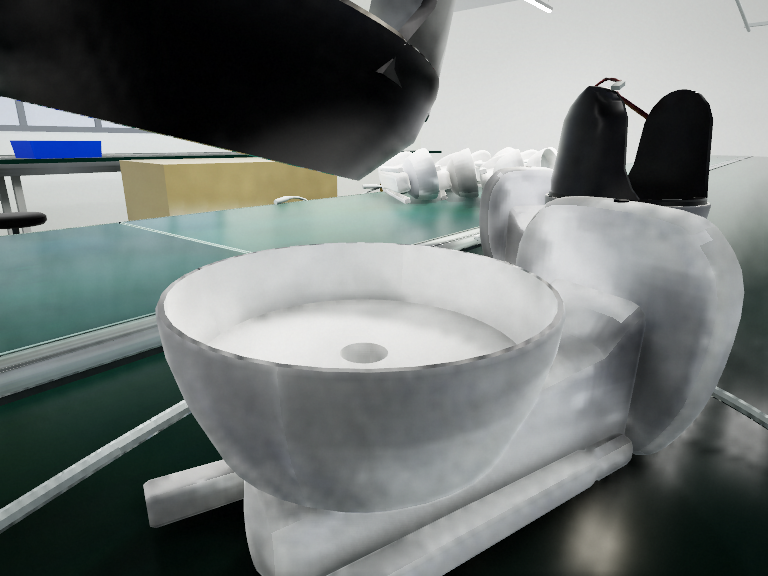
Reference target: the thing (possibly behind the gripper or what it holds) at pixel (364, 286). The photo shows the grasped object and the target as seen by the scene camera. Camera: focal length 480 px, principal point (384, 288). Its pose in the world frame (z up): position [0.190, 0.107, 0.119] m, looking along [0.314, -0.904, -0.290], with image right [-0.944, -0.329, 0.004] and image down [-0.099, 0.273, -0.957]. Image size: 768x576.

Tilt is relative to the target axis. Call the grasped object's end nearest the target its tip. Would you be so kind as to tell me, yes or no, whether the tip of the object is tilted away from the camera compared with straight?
No
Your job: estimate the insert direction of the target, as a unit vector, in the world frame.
[0.00, 0.00, -1.00]
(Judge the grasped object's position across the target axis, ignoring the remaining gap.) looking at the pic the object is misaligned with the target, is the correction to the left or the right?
to the right
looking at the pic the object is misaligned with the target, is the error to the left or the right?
to the left
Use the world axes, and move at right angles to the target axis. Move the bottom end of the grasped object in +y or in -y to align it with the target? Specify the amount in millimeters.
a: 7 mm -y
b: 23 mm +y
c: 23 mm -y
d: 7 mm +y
c
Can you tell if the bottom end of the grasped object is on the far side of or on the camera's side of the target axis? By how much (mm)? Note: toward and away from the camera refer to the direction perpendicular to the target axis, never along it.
camera's side, 7 mm
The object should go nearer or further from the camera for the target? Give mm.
Further, 7 mm.
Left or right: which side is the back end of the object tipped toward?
Right
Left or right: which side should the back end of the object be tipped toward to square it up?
Left
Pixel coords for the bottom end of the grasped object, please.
(195, 142)
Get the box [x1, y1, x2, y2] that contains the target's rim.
[165, 248, 558, 367]
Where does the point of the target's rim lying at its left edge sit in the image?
(168, 297)
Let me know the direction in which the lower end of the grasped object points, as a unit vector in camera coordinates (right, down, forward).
[-0.22, 0.95, 0.20]
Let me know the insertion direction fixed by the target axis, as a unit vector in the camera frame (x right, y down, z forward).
[0.00, 0.96, 0.29]
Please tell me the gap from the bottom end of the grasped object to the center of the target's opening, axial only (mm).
33 mm
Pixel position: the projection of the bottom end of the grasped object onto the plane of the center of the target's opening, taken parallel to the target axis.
(212, 303)
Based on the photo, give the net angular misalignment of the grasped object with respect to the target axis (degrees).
14 degrees
